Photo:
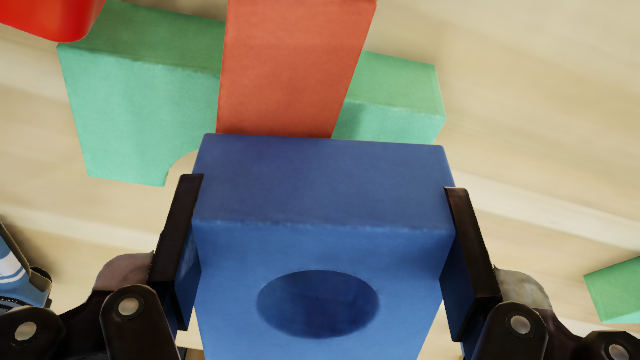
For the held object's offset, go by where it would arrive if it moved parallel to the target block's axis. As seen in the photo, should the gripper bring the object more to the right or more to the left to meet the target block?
It should bring it more to the left.
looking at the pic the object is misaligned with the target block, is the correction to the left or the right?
to the left
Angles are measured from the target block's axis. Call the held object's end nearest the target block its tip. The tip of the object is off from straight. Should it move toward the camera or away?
toward
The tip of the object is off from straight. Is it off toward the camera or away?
away
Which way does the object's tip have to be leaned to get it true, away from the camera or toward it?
Toward
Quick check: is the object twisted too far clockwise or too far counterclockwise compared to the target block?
counterclockwise
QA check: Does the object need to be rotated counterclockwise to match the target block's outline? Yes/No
No
